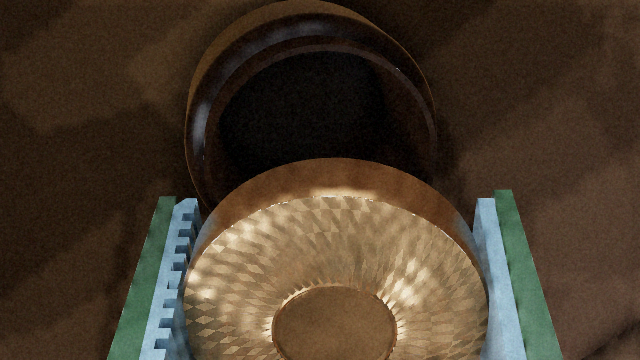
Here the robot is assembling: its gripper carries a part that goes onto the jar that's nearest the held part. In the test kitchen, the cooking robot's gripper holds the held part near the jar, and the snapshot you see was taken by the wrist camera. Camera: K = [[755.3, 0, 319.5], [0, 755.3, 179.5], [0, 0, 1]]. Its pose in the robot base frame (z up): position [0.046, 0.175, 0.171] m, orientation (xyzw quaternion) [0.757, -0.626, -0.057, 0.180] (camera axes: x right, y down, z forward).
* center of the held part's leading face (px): [335, 283]
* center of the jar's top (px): [322, 162]
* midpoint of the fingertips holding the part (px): [335, 238]
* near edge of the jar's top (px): [281, 51]
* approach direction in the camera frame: [-0.14, -0.34, 0.93]
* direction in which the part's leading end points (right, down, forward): [0.03, -0.51, 0.86]
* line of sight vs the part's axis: 38°
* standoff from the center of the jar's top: 13.4 mm
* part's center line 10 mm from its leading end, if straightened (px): [344, 309]
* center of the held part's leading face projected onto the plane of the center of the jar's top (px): [325, 252]
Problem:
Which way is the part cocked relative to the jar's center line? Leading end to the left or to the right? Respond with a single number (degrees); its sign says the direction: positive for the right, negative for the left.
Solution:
+13
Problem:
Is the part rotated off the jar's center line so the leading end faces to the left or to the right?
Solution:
right
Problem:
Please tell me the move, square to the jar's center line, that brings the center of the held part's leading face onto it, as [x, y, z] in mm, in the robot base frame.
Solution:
[19.1, 4.7, 0.0]
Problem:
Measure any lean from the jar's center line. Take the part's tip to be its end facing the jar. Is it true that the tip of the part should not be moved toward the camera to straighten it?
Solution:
Yes
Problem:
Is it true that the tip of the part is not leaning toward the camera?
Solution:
No
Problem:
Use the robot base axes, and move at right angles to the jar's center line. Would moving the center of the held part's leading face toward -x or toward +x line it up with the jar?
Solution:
+x
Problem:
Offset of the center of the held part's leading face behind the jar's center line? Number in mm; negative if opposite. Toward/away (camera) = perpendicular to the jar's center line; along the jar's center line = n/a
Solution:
+18.8
